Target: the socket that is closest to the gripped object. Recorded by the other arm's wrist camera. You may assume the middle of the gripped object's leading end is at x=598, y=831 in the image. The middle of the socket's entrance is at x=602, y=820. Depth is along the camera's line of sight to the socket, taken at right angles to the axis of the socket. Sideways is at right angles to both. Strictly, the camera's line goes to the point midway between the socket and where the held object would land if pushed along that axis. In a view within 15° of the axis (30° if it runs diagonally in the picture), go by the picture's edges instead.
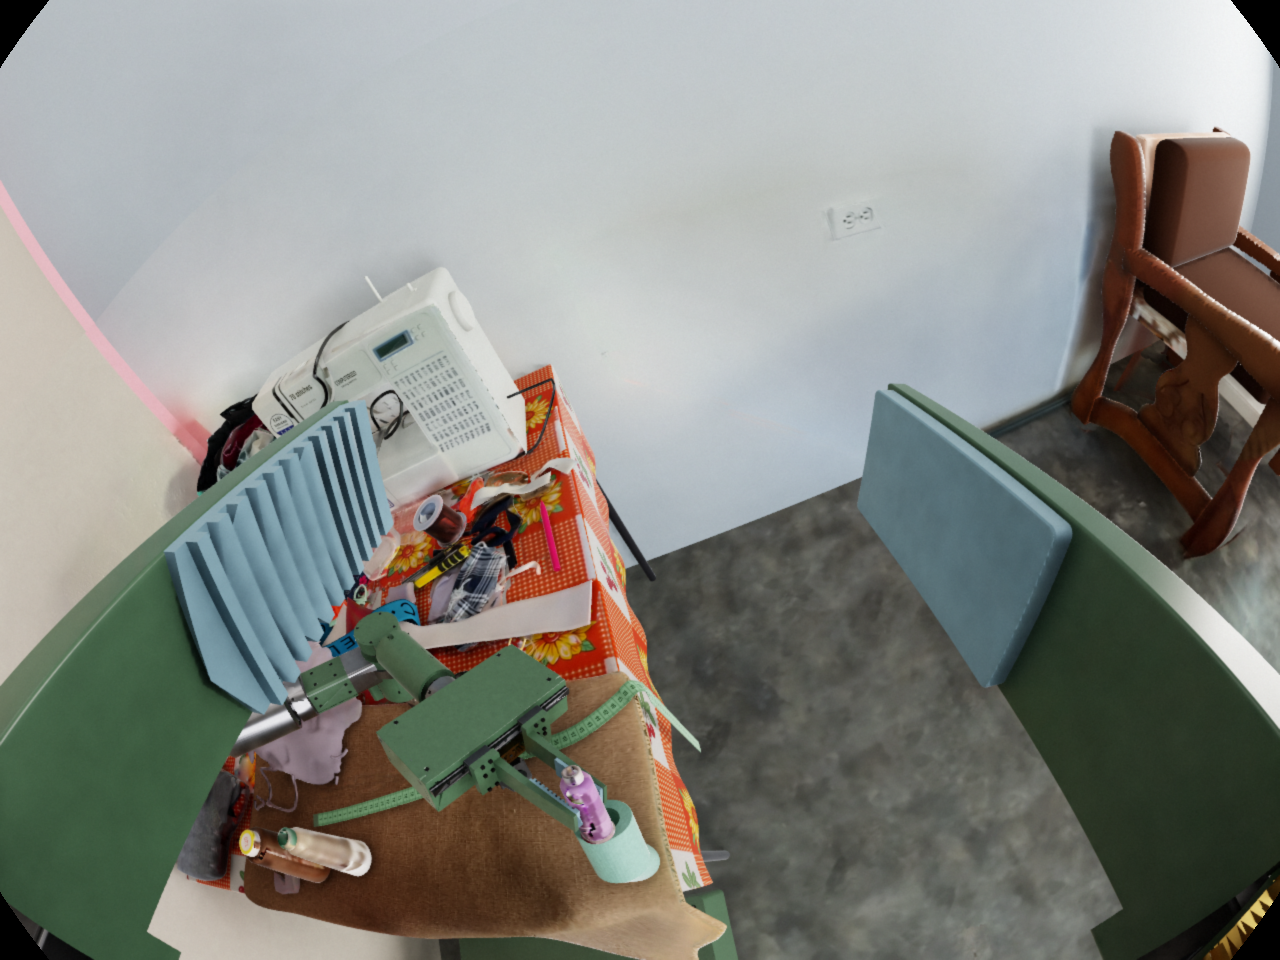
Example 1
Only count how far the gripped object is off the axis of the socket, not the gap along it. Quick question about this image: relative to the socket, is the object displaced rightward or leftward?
It's displaced leftward.

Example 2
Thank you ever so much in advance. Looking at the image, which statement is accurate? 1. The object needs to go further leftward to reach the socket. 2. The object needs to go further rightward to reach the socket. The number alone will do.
2

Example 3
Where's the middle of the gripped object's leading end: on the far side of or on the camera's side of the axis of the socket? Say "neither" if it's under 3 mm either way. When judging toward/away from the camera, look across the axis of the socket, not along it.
Camera's side

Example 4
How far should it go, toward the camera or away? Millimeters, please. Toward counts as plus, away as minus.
-13 mm

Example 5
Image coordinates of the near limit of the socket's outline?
x=607, y=831

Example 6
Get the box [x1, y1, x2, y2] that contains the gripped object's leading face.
[581, 819, 615, 844]

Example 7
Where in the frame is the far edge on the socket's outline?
x=596, y=809

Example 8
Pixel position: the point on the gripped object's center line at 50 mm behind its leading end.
x=580, y=789

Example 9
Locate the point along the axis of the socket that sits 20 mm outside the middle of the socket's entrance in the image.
x=594, y=803

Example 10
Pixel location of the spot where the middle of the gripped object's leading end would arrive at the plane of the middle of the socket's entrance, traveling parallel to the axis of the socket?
x=598, y=832

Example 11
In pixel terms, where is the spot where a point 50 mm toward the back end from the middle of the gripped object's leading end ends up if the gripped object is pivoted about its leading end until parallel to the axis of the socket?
x=577, y=788
